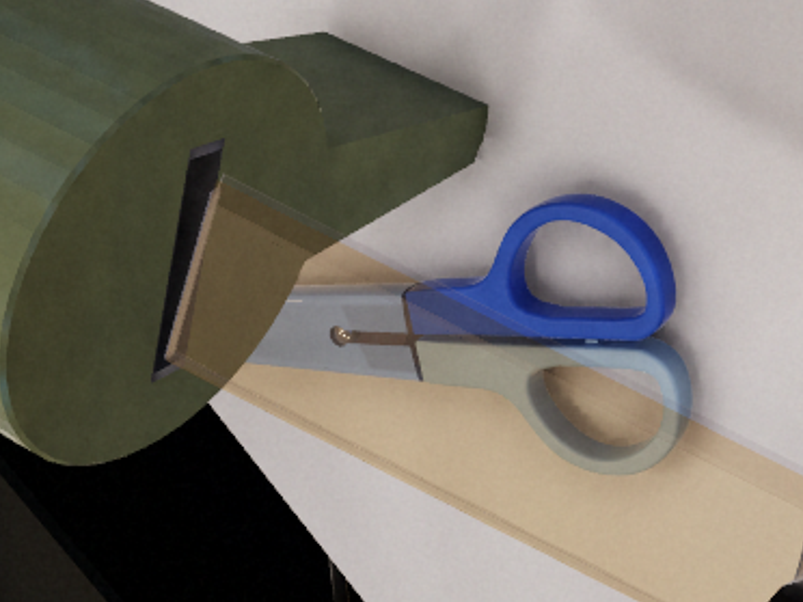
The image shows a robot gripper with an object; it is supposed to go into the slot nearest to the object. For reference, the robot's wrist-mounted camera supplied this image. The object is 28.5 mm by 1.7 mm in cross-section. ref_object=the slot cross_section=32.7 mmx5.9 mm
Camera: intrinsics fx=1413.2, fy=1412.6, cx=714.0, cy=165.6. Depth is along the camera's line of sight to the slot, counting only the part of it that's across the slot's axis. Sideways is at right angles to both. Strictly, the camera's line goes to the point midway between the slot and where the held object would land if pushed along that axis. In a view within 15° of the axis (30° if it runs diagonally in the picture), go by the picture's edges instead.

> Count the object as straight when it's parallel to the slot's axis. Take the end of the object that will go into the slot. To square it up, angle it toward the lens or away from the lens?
Away from the lens

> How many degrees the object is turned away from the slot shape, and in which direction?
4° counterclockwise

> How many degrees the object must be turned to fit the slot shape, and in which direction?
4° clockwise

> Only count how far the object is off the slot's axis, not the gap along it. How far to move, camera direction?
13.4 mm away from the camera.

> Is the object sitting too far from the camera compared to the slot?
No

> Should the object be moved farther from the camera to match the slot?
Yes
